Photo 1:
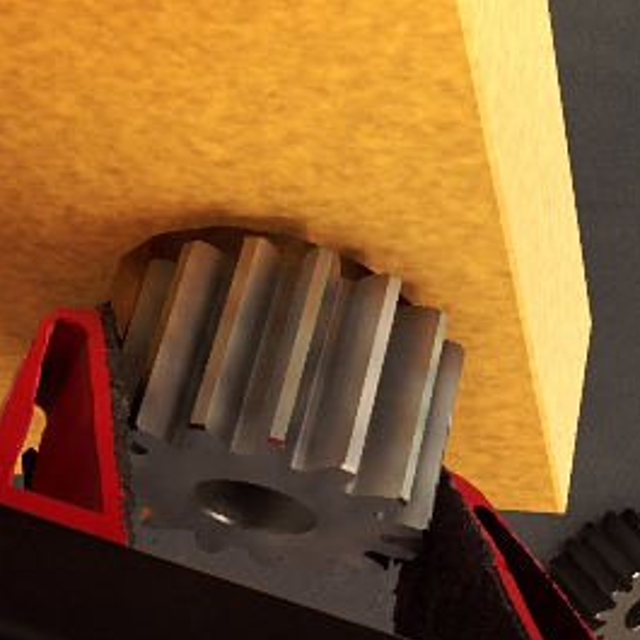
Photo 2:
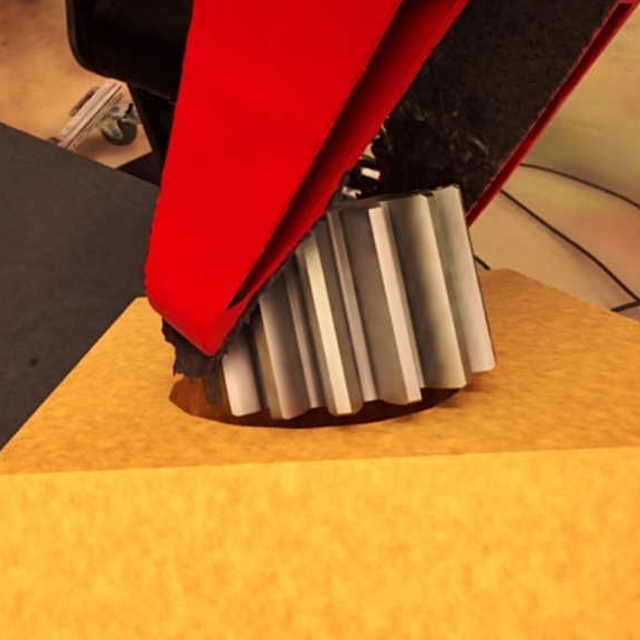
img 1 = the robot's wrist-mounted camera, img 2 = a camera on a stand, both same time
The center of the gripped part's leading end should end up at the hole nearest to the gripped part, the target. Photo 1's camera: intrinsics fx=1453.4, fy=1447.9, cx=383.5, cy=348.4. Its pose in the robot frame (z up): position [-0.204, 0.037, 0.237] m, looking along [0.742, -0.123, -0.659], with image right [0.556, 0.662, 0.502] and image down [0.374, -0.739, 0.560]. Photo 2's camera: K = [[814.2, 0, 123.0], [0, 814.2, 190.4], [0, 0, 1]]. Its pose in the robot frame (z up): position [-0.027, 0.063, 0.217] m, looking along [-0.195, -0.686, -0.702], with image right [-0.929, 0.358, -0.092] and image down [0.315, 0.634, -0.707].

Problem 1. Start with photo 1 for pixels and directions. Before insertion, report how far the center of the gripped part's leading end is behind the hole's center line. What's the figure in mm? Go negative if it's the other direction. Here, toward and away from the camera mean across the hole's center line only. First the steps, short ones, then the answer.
Photo 1: leading end at (301, 328), hole at (270, 335)
Photo 2: leading end at (345, 376), hole at (309, 382)
Let g be the gap along the axis, d the offset away from photo 1's camera, and s the offset to the right in photo 1
s ≈ 3.6 mm
In photo 1 it looks -2.0 mm out along the axis: 0.84 g + 0.54 d - 0.01 s = -2.0
In photo 2 it looks 5.5 mm across the axis (right is positive): -0.93 d - 0.36 s = 5.5
Solving: g = 2.4 mm, d = -7.3 mm
Answer: -7.3

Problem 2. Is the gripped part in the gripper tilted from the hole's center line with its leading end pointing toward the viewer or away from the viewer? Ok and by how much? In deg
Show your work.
If it were straight, the gripped part would be seen about 56° from end-on
It's seen about 62° from end-on
Its back end leans 62 - 56 = 6° away from the viewer, so its leading end points toward the viewer
Answer: 6° toward

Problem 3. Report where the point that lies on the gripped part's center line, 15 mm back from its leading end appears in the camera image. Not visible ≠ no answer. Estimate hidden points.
(273, 432)

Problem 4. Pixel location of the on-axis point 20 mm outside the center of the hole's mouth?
(233, 464)

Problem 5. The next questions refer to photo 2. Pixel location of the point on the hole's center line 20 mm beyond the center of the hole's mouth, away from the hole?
(296, 257)

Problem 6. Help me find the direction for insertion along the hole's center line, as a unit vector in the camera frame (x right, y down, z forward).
[0.10, 0.99, 0.02]

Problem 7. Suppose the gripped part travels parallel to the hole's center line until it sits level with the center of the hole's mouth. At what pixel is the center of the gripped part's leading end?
(347, 391)

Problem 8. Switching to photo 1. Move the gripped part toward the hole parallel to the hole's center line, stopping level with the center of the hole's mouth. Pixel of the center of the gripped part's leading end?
(305, 313)
